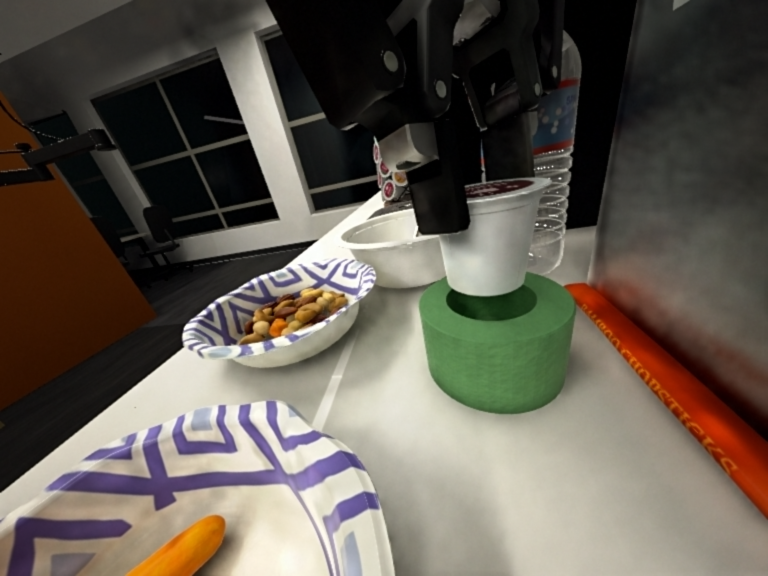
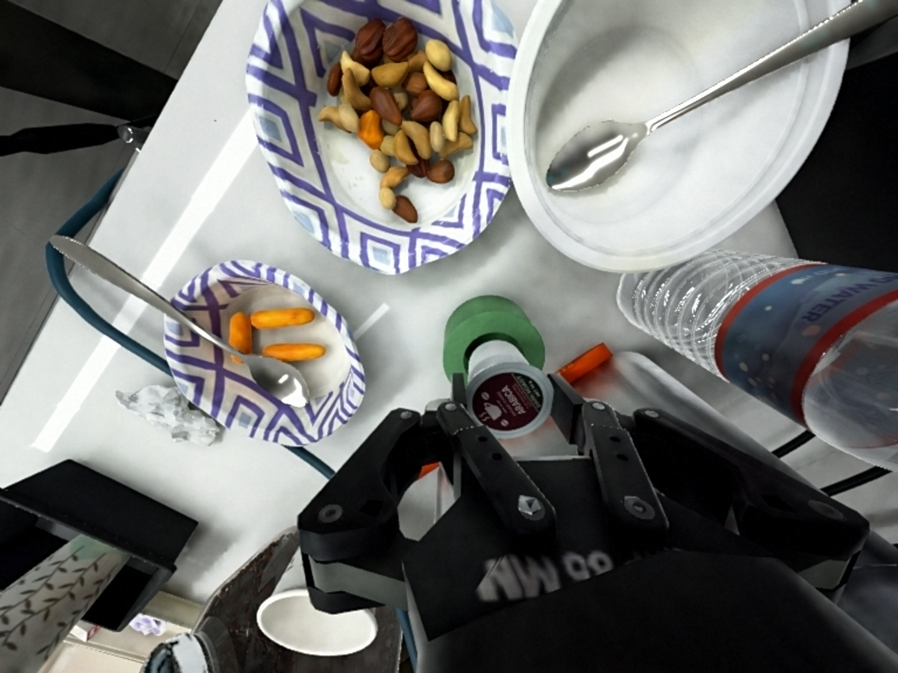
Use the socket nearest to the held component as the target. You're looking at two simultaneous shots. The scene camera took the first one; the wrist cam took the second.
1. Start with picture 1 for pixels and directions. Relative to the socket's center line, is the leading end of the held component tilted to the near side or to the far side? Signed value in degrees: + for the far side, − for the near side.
-1
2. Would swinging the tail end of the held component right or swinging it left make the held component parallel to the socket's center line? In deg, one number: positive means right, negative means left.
0
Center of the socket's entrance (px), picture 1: x=488, y=296
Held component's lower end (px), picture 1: x=484, y=280
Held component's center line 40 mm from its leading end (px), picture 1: x=482, y=199
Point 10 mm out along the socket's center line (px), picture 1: x=488, y=279
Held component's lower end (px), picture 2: x=495, y=363
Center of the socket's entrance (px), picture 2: x=493, y=360
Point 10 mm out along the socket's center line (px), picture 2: x=495, y=367
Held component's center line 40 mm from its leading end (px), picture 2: x=505, y=398
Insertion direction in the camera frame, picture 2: [0.01, -0.39, 0.92]
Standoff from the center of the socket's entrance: 9.1 mm
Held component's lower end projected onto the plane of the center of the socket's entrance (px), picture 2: x=493, y=357
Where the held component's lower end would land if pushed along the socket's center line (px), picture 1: x=484, y=295
